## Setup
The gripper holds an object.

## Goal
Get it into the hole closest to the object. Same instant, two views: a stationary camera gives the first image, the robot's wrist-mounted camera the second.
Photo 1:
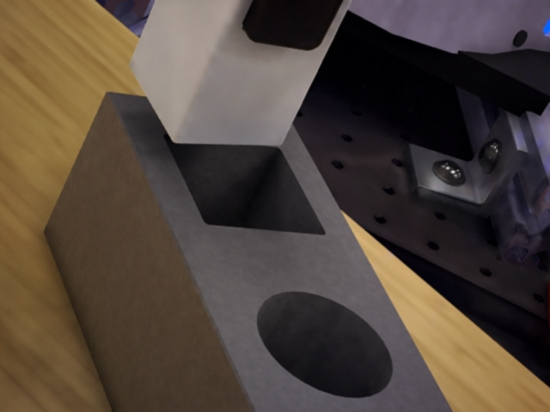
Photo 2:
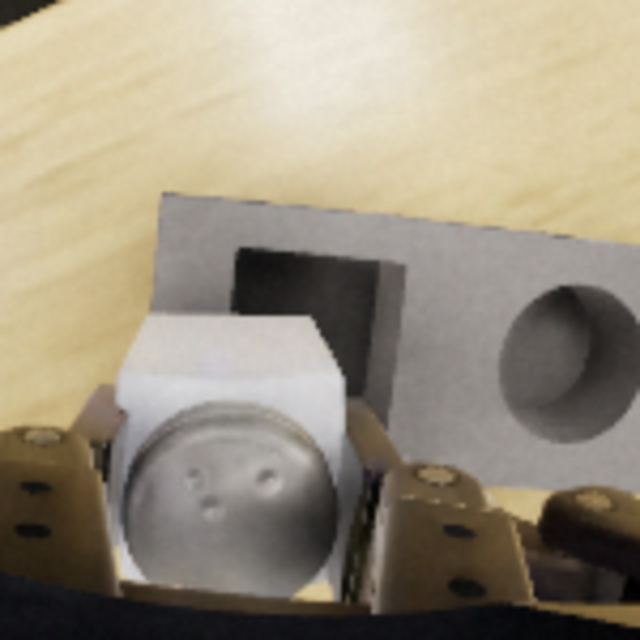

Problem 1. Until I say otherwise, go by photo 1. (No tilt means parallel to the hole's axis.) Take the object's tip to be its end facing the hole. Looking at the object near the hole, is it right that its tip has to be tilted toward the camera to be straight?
Yes
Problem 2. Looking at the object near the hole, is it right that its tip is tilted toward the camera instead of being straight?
No
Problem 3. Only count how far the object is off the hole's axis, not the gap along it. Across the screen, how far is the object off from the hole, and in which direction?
19.4 mm to the left
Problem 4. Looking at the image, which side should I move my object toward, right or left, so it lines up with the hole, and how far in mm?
Right, 19.4 mm
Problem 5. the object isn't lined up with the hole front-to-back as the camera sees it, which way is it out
back, away from the camera
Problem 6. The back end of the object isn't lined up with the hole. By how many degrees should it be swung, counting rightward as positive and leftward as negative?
+2°
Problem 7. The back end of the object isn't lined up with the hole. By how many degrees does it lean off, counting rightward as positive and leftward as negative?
-2°
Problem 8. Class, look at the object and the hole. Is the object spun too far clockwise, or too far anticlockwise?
anticlockwise
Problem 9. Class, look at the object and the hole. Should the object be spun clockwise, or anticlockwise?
clockwise
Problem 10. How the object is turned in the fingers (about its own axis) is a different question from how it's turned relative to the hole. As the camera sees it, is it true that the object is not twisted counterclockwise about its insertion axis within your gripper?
No
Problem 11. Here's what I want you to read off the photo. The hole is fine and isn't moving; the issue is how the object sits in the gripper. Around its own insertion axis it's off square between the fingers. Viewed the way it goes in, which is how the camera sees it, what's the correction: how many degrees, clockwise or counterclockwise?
6 degrees clockwise
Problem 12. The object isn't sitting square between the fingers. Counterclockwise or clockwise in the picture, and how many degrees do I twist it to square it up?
Clockwise, 6°
